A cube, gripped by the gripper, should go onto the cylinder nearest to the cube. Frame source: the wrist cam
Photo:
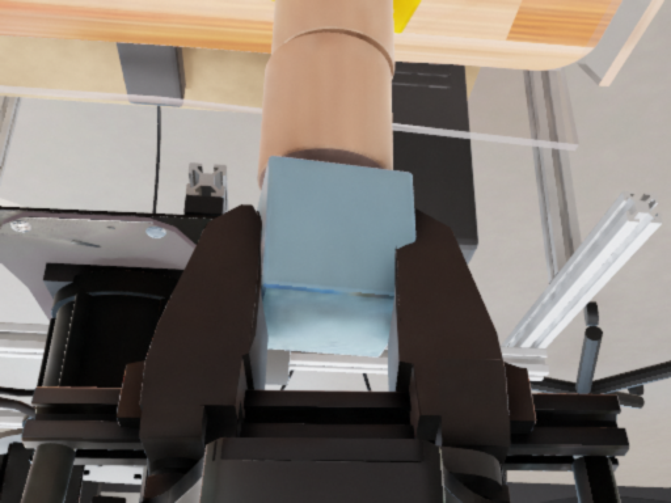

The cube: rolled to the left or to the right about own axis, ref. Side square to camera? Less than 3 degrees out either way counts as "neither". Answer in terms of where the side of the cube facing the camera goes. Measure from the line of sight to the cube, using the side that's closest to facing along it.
Right
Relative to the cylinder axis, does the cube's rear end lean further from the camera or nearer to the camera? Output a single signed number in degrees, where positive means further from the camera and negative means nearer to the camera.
-1.6
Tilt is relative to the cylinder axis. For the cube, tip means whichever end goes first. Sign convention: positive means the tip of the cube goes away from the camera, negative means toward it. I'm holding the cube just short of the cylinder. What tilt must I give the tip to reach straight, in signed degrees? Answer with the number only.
-1.6
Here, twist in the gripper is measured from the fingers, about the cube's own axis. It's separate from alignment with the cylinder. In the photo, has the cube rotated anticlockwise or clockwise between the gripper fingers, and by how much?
It has rotated 11.3° clockwise between the fingers.
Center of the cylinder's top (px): (325, 186)
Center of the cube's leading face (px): (327, 202)
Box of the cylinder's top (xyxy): [256, 146, 394, 220]
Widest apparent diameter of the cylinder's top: 137 px
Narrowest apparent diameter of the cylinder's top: 73 px
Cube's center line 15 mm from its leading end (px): (326, 264)
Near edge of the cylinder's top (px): (326, 146)
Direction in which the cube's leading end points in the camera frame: [0.01, -0.87, 0.48]
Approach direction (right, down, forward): [0.01, -0.89, 0.46]
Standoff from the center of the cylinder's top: 3 mm
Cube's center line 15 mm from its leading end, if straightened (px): (326, 265)
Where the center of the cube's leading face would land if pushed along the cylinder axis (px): (327, 188)
